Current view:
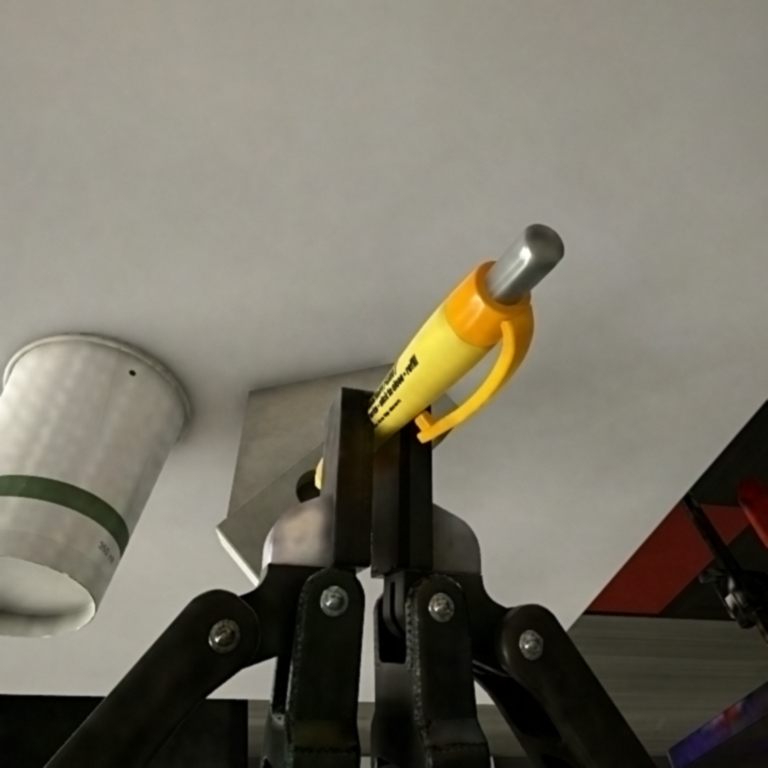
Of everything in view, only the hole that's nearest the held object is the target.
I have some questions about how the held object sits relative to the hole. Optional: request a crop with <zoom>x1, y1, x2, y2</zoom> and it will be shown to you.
<zoom>260, 430, 370, 540</zoom>
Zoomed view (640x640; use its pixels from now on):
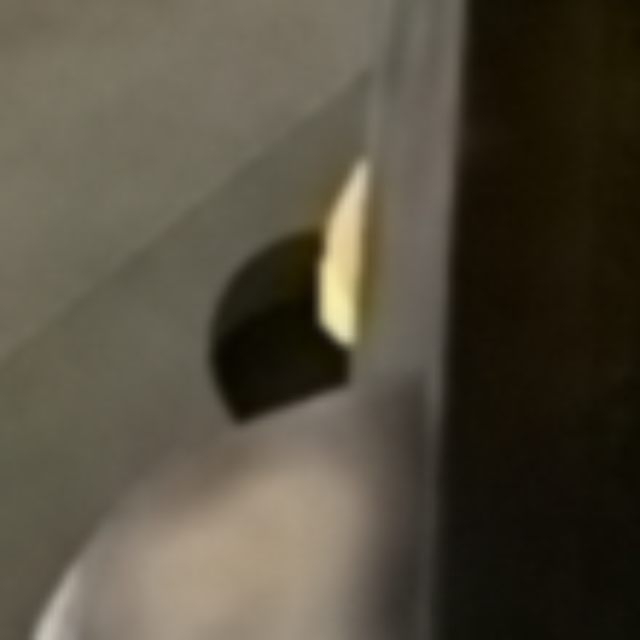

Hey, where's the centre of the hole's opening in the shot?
[330, 345]

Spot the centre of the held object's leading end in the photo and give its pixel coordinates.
[357, 310]

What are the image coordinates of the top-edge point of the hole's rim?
[336, 228]

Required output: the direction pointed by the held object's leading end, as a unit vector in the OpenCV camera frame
[-0.29, 0.36, 0.89]

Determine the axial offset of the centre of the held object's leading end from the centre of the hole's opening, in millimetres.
19 mm

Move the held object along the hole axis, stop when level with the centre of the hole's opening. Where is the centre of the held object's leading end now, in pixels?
[330, 391]

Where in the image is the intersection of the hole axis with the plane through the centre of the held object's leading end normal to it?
[357, 261]

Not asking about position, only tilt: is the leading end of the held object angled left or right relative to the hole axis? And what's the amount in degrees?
Hard to tell from this view: probably between 17° left and 17° right. I'd look again from closer, or from another side.

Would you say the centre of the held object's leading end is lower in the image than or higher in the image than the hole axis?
Lower

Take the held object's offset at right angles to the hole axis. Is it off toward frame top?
No

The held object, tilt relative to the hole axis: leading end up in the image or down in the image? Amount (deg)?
Unclear from this view: somewhere between 19° up and 15° down. I'd look again from closer, or from another side.
